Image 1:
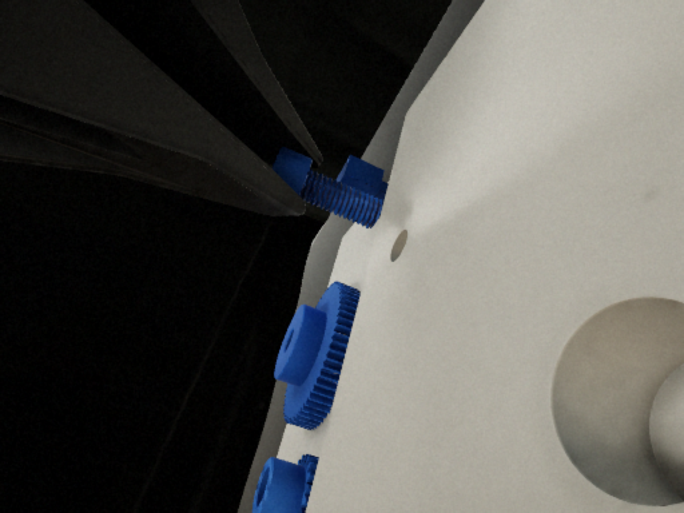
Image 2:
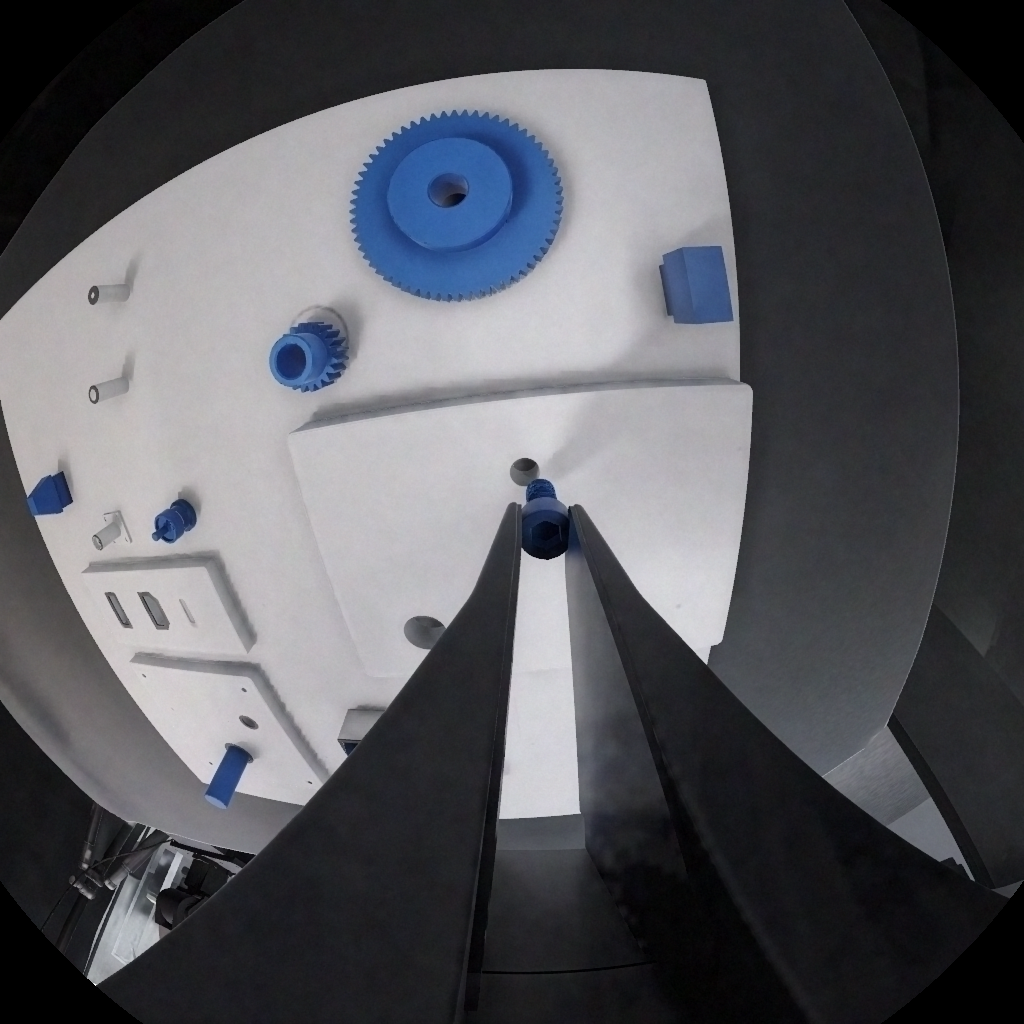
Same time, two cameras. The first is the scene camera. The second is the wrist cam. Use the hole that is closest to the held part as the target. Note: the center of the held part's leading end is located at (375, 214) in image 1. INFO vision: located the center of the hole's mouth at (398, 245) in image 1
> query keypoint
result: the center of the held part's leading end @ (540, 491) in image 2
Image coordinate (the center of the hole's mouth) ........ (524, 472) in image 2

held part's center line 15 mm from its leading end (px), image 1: (321, 192)
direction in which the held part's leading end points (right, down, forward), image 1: [0.92, 0.35, 0.19]
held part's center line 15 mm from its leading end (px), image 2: (542, 512)
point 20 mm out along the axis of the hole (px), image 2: (526, 497)
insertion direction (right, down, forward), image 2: [0.00, -0.42, 0.91]
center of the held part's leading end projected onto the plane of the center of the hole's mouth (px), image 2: (538, 480)
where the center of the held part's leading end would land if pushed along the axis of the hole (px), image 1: (406, 228)

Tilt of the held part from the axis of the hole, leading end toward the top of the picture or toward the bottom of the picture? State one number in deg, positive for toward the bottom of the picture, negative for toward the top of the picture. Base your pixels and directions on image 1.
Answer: -1

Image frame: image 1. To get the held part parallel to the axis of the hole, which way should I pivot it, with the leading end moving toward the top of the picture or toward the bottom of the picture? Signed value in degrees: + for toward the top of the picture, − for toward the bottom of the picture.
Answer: -1

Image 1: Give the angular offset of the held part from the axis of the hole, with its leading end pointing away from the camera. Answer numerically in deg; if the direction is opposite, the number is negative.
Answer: 0

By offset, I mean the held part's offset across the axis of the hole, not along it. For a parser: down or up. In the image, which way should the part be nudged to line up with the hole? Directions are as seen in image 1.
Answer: down

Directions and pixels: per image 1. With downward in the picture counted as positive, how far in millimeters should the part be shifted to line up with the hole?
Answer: +5.0 mm

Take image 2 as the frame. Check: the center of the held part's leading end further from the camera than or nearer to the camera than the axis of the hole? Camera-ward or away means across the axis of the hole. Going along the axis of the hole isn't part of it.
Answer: further

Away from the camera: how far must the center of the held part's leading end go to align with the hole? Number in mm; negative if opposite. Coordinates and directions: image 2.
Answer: -3.1
